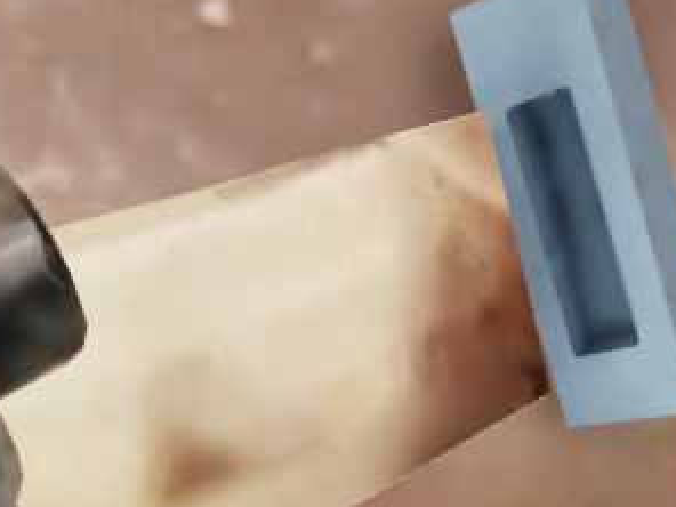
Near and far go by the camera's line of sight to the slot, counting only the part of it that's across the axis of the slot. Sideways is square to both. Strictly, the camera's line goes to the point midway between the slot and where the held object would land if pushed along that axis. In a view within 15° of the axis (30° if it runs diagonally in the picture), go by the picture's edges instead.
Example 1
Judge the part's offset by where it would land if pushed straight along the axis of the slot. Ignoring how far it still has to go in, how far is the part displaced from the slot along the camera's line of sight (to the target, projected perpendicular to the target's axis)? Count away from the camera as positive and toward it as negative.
+1.7 mm
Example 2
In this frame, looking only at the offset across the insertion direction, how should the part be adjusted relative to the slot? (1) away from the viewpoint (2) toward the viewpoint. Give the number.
2
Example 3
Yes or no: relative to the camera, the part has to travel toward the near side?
Yes
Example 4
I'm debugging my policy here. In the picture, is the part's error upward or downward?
Upward
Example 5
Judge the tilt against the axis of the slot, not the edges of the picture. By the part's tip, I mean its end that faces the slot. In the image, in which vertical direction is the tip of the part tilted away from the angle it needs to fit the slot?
Down
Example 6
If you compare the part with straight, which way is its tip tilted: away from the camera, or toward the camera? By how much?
Toward the camera, 7.2 degrees
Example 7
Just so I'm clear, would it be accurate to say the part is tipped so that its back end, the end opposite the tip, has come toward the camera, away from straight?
No
